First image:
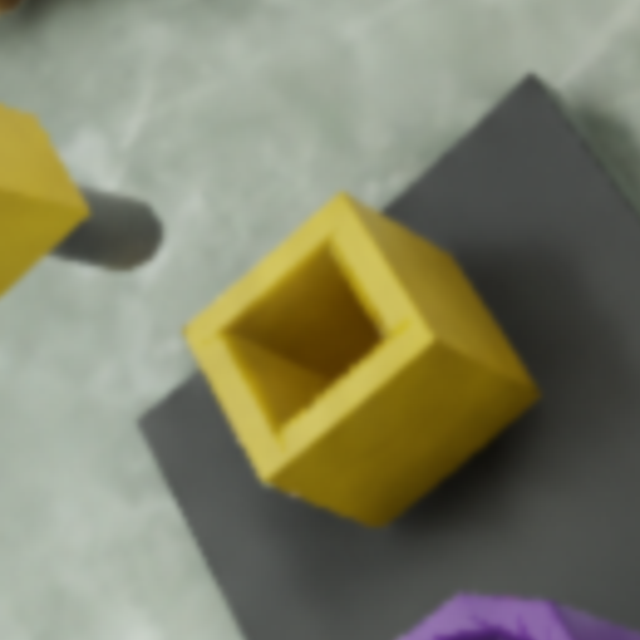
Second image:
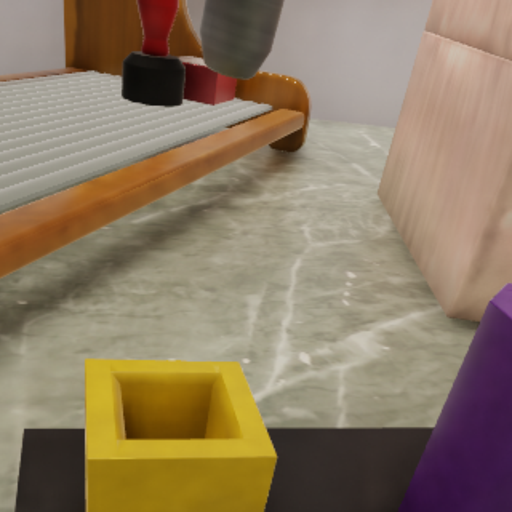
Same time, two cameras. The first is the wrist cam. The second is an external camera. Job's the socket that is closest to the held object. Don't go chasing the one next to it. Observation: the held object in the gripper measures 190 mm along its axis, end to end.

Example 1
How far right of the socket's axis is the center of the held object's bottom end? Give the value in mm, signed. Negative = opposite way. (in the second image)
2.3

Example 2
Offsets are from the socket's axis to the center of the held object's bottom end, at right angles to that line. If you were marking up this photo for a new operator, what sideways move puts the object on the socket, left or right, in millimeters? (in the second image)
Left, 2.3 mm

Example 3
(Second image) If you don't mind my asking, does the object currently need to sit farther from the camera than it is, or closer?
closer

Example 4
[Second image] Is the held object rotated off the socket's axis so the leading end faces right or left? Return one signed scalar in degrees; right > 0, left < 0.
-6.7

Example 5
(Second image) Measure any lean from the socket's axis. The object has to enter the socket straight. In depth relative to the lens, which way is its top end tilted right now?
Toward the lens

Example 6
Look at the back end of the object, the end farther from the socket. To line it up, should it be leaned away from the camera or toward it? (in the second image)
Away

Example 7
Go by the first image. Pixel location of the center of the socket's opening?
(303, 335)

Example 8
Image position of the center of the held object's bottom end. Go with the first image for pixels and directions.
(142, 238)

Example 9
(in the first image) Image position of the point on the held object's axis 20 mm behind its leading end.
(28, 211)

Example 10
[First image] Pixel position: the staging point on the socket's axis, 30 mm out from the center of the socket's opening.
(172, 268)

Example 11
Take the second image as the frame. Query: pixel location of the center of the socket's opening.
(173, 403)

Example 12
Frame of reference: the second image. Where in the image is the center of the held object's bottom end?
(228, 71)

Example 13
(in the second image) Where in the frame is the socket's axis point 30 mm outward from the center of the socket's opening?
(194, 193)

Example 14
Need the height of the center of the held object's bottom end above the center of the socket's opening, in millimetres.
42.3 mm

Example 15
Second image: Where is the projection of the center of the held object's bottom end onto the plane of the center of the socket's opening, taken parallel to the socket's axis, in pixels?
(190, 393)

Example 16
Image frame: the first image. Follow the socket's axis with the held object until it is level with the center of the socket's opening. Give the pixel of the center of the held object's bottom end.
(332, 336)
